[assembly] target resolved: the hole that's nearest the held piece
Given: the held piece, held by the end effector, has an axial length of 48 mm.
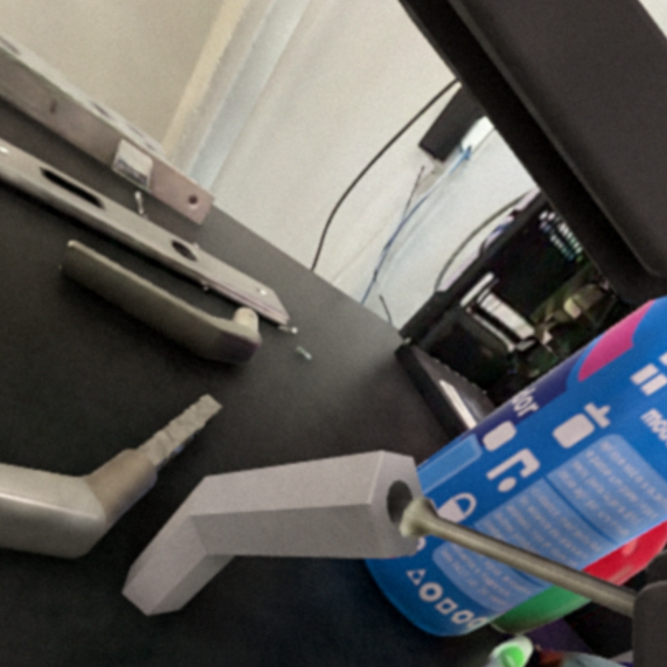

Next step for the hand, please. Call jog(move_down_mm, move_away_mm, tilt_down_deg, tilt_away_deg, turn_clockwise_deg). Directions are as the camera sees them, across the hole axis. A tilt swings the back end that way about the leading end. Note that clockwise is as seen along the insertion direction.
jog(-1.8, 1.0, -25, -3, 0)
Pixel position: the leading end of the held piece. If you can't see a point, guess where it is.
x=412, y=515
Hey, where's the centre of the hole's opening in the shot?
x=401, y=504
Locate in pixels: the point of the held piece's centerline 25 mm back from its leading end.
x=591, y=591
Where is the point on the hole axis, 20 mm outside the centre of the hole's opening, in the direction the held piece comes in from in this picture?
x=540, y=496
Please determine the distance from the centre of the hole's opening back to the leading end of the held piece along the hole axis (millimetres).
2.4 mm
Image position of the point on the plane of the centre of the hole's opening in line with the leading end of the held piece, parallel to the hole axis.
x=398, y=516
